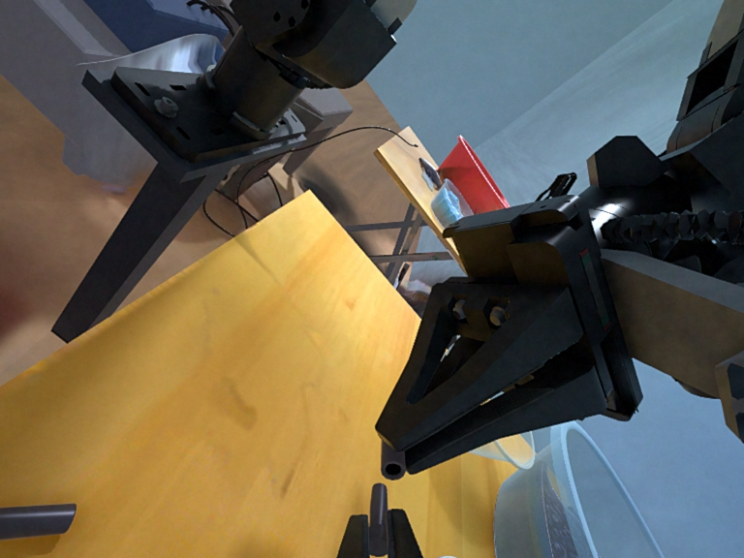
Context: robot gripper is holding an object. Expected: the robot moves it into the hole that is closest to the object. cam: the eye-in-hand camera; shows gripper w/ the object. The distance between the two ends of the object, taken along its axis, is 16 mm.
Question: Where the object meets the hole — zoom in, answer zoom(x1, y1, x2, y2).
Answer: zoom(260, 358, 460, 558)
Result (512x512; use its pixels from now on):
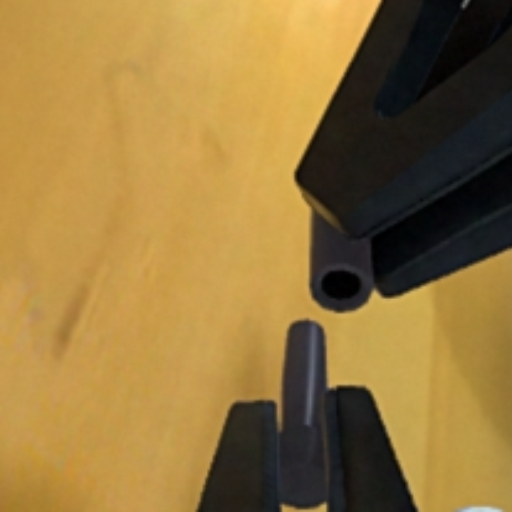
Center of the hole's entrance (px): (340, 288)
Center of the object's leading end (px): (305, 333)
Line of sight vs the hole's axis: 48 degrees
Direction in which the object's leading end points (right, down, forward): [0.05, -0.31, 0.95]
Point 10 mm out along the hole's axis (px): (342, 360)
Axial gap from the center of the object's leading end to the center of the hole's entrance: 12 mm
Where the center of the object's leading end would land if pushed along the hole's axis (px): (308, 246)
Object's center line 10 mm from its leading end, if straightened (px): (303, 422)
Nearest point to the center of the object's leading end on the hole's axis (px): (342, 379)
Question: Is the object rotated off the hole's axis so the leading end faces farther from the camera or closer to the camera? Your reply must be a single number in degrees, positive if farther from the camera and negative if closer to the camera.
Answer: 0
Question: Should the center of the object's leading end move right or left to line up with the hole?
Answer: Right
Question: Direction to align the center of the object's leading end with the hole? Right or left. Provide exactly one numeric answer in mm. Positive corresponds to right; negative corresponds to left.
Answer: 4
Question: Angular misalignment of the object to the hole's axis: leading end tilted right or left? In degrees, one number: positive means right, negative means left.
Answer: 0
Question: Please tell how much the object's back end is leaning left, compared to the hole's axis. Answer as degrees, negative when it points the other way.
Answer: 0
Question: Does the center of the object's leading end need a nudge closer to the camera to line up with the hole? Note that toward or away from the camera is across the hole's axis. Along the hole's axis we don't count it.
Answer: No
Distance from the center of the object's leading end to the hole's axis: 8 mm
